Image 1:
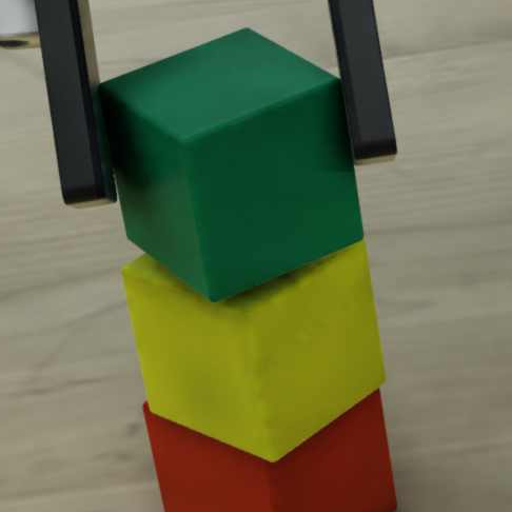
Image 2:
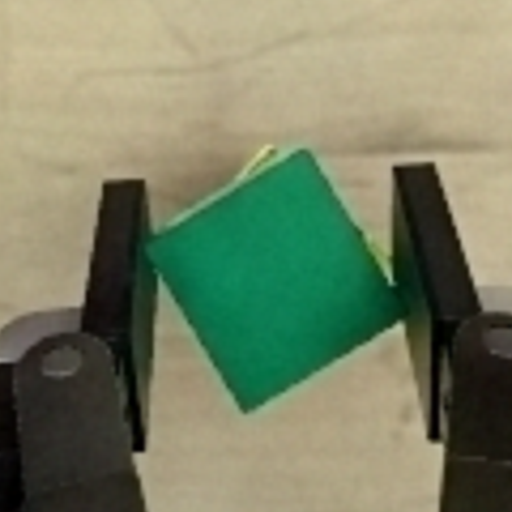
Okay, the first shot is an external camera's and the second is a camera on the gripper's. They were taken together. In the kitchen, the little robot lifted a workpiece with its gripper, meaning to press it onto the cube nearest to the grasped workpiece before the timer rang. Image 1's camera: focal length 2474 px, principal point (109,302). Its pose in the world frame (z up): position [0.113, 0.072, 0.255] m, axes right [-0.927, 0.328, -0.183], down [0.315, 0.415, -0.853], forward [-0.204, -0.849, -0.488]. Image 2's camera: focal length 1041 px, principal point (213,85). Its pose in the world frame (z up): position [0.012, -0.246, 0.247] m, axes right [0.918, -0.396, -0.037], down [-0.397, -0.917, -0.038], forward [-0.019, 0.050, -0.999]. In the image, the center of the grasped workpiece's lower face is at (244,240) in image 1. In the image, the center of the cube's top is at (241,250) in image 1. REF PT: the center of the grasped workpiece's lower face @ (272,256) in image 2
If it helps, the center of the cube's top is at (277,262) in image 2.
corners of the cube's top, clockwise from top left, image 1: (116,267), (236,192), (367,233), (246,314)
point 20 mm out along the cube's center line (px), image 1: (221,143)
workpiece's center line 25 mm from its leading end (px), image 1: (220,104)
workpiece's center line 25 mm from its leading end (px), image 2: (274,276)
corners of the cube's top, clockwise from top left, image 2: (270,145), (395,261), (285,380), (161,263)
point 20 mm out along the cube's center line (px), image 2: (280,279)
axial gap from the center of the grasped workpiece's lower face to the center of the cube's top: 2.6 mm
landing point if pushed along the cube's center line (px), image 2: (272,254)
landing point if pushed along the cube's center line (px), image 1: (246,254)
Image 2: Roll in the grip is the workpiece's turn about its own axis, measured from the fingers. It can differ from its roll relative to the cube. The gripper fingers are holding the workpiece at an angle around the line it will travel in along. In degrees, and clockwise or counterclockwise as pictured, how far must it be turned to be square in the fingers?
28 degrees, clockwise
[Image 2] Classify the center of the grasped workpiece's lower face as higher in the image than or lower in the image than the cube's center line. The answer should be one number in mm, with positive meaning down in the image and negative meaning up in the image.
-1.5
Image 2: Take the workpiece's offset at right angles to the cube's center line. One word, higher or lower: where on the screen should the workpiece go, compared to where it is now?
lower
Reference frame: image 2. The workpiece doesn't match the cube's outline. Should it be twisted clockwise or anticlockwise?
anticlockwise
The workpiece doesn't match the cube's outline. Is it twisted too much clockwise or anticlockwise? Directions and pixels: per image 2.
clockwise
